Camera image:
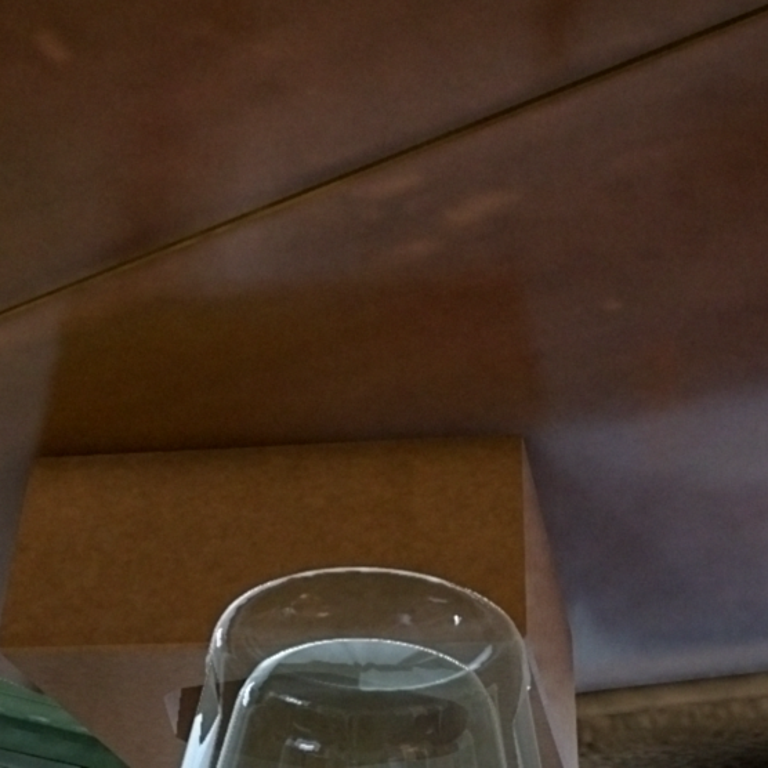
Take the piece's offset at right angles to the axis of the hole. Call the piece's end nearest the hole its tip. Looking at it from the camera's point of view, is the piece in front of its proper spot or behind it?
front
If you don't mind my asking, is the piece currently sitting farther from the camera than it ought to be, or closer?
closer
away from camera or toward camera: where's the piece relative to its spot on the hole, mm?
toward camera, 46 mm
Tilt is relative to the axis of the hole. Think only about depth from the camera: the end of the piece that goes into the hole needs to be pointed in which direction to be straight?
Toward the camera
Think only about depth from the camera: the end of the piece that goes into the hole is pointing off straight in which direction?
Away from the camera
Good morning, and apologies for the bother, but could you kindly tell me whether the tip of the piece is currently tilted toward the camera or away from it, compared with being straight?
Away
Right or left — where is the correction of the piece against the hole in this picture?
Left
